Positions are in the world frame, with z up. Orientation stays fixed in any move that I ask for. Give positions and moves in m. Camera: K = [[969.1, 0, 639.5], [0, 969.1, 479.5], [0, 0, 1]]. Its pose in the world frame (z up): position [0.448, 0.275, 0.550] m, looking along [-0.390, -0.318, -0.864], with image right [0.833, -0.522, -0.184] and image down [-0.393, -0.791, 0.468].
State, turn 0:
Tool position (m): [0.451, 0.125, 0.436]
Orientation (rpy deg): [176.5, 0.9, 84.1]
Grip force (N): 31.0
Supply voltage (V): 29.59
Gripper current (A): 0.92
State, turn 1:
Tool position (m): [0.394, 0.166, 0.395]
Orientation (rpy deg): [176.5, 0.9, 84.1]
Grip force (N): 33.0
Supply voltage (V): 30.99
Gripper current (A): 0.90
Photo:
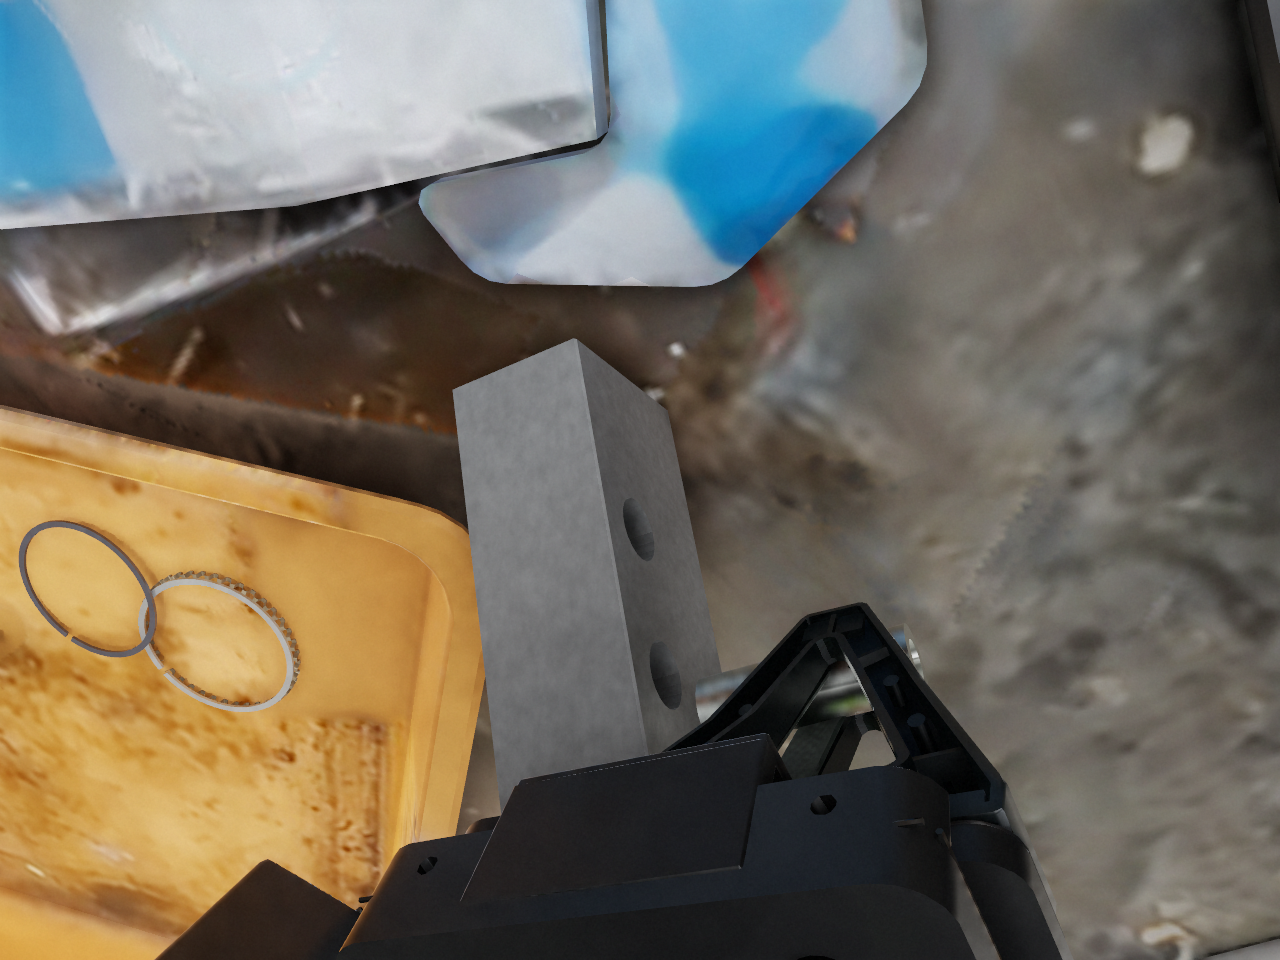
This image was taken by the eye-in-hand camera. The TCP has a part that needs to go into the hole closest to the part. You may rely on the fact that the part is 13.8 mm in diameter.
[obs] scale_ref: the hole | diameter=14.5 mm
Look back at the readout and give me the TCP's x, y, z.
[0.394, 0.166, 0.395]
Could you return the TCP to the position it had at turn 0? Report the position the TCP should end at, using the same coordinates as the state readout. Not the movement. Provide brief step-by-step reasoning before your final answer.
Now at [0.394, 0.166, 0.395]
Move by [0.057, -0.041, 0.041]
x: 0.394 + 0.057 = 0.451
y: 0.166 - 0.041 = 0.125
z: 0.395 + 0.041 = 0.436
Answer: [0.451, 0.125, 0.436]
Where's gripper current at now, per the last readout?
0.90 A
